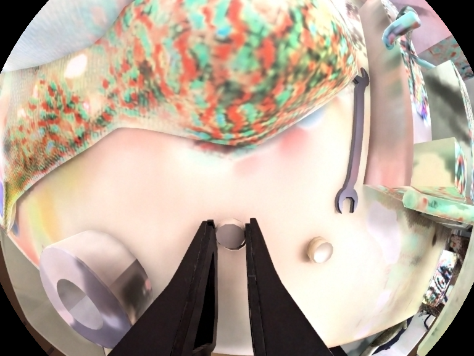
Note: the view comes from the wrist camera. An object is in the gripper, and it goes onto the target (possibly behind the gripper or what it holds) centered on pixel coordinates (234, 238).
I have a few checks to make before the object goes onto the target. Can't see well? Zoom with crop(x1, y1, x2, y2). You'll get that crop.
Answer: crop(190, 180, 290, 280)
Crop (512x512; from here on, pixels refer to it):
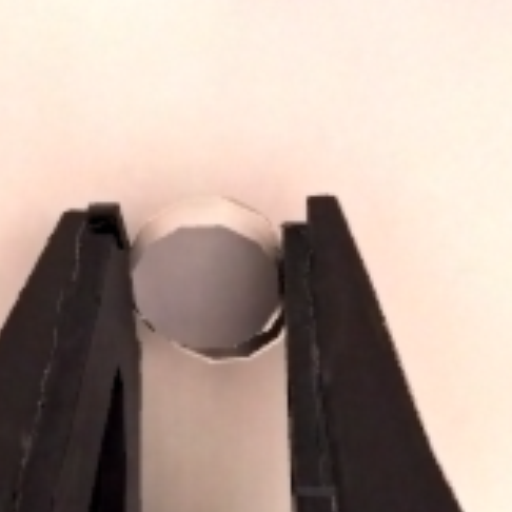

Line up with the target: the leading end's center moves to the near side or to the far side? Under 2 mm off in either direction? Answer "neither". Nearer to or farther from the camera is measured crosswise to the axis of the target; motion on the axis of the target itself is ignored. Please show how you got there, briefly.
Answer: Leading end at (208, 266), target at (226, 298)
Gap along the axis ≈ 4.4 mm
Pushed straight on, it lands at (206, 254)
Its miss has a component of 47.6 px to the near side
Scale that way ≈ 8.94 px/mm
Offset = 47.6 / 8.94 = 5.3 mm
Answer: Far side

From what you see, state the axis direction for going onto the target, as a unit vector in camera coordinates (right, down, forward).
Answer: [-0.09, 0.00, 1.00]

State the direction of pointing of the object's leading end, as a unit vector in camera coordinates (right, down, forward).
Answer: [0.02, -0.22, 0.98]

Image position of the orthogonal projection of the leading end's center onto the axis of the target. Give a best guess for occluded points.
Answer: (230, 312)
